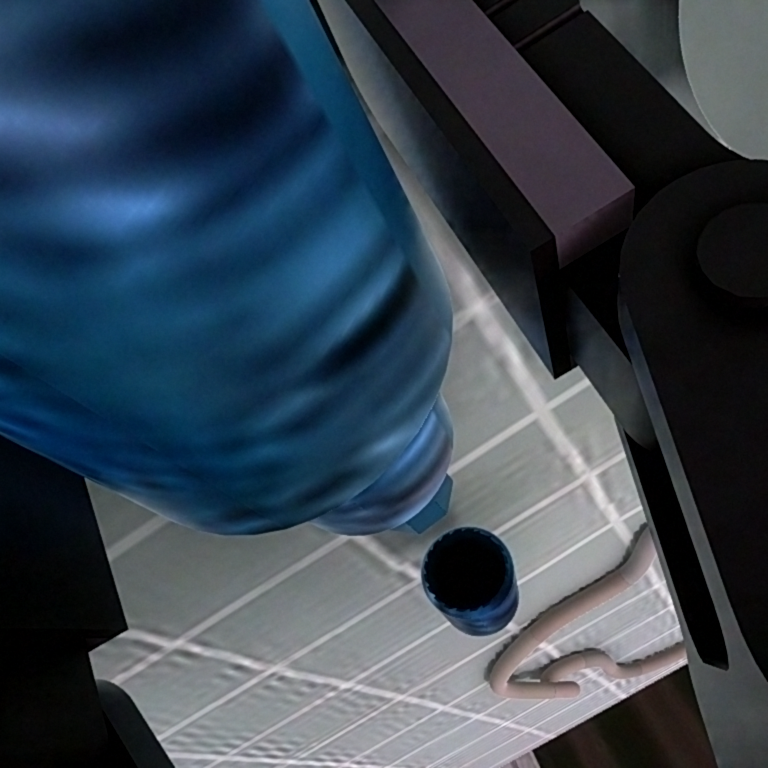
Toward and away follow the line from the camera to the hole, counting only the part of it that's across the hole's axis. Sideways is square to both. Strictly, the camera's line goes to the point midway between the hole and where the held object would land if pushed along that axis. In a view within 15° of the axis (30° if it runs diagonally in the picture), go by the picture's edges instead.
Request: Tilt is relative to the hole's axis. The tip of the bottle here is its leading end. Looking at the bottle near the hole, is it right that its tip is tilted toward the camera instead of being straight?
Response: No

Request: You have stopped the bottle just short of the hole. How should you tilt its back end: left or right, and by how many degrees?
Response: Right, 7°

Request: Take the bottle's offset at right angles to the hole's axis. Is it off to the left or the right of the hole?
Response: left

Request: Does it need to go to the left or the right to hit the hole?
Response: right

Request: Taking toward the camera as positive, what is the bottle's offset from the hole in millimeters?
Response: -4.2 mm
